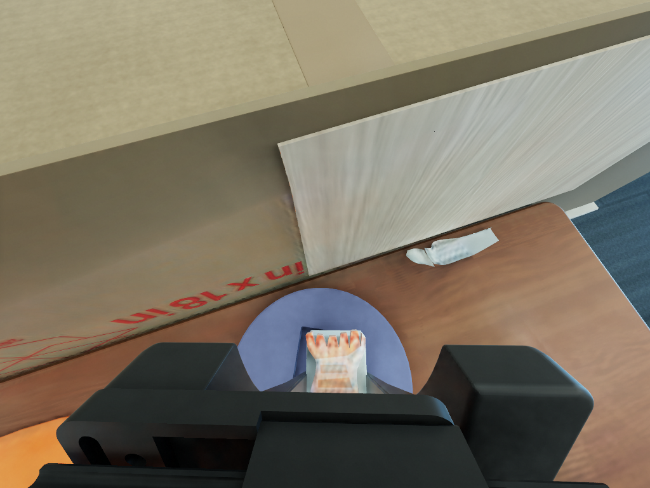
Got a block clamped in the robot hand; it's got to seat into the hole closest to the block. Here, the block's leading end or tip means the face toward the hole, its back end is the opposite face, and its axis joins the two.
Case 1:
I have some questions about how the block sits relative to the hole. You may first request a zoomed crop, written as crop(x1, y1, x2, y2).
crop(220, 258, 450, 488)
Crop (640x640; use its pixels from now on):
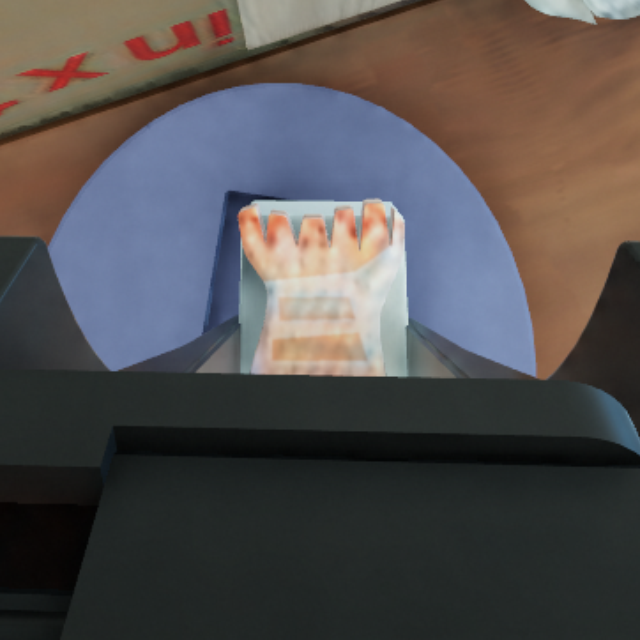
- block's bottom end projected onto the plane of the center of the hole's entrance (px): (321, 332)
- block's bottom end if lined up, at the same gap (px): (275, 356)

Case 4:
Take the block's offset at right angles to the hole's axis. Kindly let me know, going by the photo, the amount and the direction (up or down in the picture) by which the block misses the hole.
Up, 2.4 mm

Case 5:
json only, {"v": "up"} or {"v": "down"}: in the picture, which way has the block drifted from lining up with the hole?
{"v": "up"}

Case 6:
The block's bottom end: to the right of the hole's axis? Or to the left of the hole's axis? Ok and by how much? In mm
right, 11.6 mm

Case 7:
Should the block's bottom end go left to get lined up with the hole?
yes
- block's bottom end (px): (322, 345)

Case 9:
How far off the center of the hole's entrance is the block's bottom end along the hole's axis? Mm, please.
Can't tell exactly from nearly end-on: about 9 to 29 mm. A side view would help.

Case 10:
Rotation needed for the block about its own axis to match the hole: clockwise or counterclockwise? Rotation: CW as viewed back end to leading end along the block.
clockwise

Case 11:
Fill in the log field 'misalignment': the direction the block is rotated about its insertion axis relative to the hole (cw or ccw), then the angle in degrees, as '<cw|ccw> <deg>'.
ccw 8
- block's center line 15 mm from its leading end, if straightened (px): (325, 365)
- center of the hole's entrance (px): (277, 342)

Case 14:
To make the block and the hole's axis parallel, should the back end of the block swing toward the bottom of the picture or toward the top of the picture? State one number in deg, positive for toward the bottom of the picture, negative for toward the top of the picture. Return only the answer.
-5

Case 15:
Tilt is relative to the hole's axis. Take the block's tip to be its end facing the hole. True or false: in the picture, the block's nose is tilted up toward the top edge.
True
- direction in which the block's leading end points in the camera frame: [0.04, 0.23, 0.97]

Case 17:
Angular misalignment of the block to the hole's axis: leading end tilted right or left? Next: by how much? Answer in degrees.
right, 2°
